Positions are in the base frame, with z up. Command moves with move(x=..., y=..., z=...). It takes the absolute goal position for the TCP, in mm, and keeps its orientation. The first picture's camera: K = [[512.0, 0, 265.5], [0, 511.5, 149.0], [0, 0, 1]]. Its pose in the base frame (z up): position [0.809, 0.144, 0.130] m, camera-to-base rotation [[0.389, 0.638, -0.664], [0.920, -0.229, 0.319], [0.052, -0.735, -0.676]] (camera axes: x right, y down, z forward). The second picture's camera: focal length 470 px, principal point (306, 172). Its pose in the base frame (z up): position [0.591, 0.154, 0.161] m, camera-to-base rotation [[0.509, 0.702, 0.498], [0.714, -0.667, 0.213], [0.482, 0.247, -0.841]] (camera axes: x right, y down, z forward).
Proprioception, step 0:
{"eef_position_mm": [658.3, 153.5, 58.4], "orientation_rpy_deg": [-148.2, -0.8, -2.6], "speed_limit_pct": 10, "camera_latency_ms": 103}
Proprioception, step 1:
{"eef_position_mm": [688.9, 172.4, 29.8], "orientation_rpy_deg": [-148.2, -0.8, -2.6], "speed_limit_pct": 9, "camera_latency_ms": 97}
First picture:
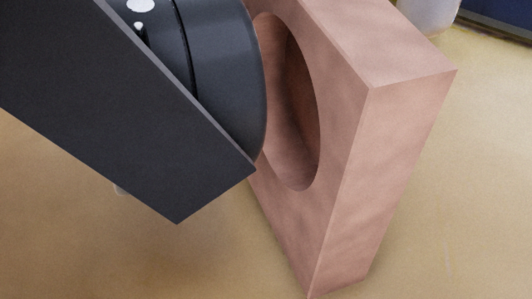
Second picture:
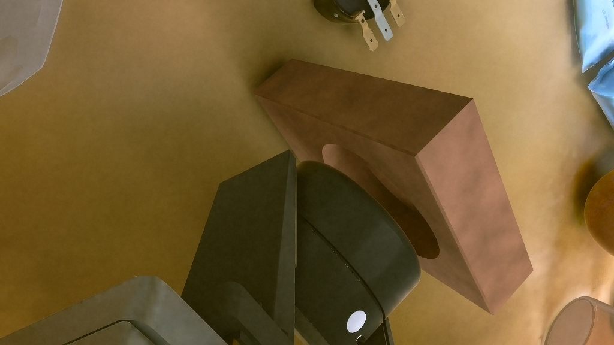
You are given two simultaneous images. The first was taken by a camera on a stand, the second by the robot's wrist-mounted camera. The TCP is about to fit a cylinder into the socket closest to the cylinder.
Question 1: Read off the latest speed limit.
9%
